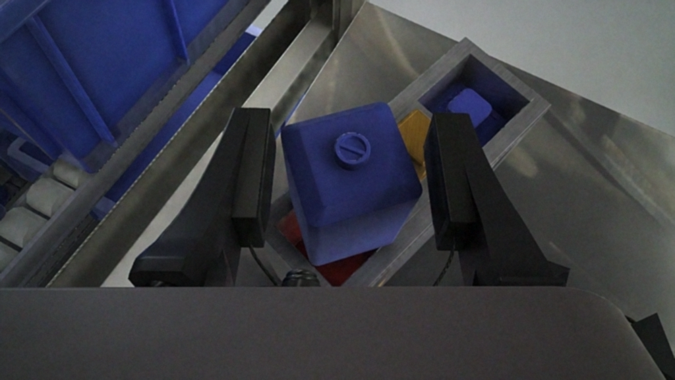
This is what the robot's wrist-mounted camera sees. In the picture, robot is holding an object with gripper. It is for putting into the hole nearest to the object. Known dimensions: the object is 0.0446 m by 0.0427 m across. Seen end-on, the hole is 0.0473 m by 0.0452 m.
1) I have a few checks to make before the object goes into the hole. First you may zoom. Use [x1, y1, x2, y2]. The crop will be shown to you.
[230, 100, 450, 320]
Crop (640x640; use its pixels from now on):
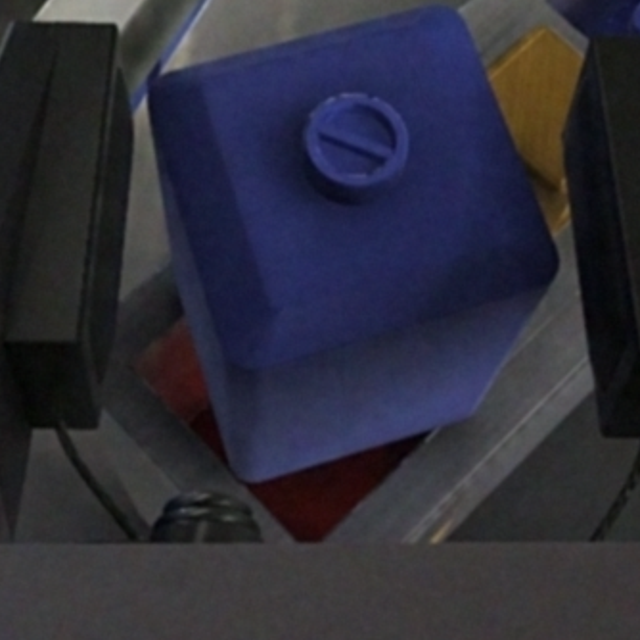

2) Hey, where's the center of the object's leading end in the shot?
[324, 336]

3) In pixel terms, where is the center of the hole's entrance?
[315, 366]

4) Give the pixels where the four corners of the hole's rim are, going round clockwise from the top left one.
[129, 364], [322, 195], [500, 367], [307, 554]

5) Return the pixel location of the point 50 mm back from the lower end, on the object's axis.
[341, 227]

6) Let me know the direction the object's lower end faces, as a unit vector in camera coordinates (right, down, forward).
[-0.04, 0.36, 0.93]

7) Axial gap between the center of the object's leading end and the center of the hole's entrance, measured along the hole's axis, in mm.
2 mm

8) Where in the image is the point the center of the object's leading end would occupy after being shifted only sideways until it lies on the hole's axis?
[316, 362]

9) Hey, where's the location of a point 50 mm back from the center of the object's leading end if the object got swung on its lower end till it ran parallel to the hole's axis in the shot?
[337, 230]

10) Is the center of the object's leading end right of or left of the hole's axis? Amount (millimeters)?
Right, 1 mm

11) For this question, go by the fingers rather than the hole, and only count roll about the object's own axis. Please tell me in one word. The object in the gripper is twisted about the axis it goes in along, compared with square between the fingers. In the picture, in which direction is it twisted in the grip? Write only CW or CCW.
CCW

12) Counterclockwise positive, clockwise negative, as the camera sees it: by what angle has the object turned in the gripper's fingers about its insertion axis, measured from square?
18°

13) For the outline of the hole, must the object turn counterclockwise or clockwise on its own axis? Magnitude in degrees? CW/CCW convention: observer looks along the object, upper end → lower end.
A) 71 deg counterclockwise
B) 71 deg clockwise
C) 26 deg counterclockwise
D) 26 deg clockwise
C

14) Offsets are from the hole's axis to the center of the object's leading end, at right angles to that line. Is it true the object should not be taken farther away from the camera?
Yes

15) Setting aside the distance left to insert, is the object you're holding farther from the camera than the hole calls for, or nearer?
Farther
